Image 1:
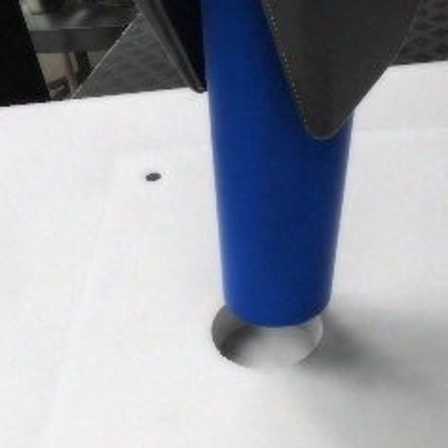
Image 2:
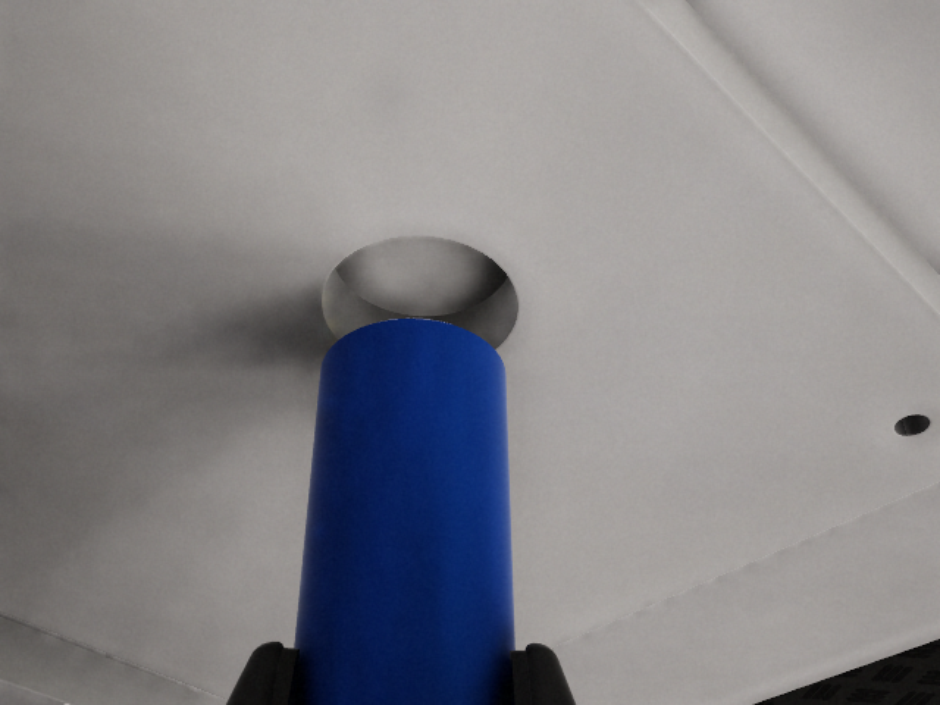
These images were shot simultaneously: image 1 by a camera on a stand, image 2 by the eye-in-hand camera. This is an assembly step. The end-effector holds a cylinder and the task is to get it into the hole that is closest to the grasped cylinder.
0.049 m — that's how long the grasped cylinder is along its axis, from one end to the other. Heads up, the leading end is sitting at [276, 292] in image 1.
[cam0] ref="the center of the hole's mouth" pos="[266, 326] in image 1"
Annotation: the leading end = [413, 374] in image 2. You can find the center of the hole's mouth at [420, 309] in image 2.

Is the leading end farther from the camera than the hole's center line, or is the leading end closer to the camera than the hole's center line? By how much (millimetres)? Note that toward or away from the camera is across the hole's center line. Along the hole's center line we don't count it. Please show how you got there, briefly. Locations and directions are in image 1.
Image 1: leading end at [276, 292], hole at [266, 326]
Image 2: leading end at [413, 374], hole at [420, 309]
Let g be the gap along the axis, d the offset away from image 1's camera, and s the offset to the right in image 1
s ≈ 1.6 mm
In image 1 it looks 4.8 mm out along the axis: 0.7 g + 0.71 d - 0.01 s = 4.8
In image 2 it looks -0.3 mm across the axis (right is positive): 0.74 d - 0.68 s = -0.3
Solving: g = 5.8 mm, d = 1.1 mm
Final answer: 1.1 mm farther
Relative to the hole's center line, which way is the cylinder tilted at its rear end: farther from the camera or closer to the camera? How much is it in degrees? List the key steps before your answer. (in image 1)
If it were straight, the cylinder would be seen about 48° from end-on
It's seen about 51° from end-on
Its rear end leans 51 - 48 = 3° farther from the camera, so its leading end points closer to the camera
Final answer: 3 degrees farther
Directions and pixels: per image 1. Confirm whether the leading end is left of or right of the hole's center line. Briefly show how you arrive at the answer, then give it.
Leading end at [276, 292], hole at [266, 326]
Gap along the axis ≈ 5.8 mm
Pushed straight in, it lands at [276, 321]
Its miss has a component of 10.6 px right
Scale that way ≈ 6.44 px/mm
Offset = 10.6 / 6.44 = 1.6 mm
Final answer: Right
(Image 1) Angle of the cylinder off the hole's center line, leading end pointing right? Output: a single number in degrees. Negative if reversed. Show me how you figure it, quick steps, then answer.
Leading end at [276, 292]
20 mm back along its center line: [279, 158]
If it were straight, that would be at [275, 162]
The difference has a component of 4.7 px right
At about 8.61 px/mm, that's 4.7 / 8.61 = 0.5 mm
Its rear end leans asin(0.5 / 20) = 1° that way, so its leading end points left
Final answer: -1
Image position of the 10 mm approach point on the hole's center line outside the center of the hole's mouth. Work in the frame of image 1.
[264, 276]
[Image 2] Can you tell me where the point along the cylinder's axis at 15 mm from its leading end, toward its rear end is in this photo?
[408, 527]
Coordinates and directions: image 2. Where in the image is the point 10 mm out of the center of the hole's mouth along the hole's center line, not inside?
[416, 397]
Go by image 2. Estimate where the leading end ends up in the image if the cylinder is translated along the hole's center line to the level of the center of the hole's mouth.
[416, 324]
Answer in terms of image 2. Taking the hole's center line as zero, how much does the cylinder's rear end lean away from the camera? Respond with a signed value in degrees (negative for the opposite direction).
3
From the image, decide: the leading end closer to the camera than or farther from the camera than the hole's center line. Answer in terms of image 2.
Farther
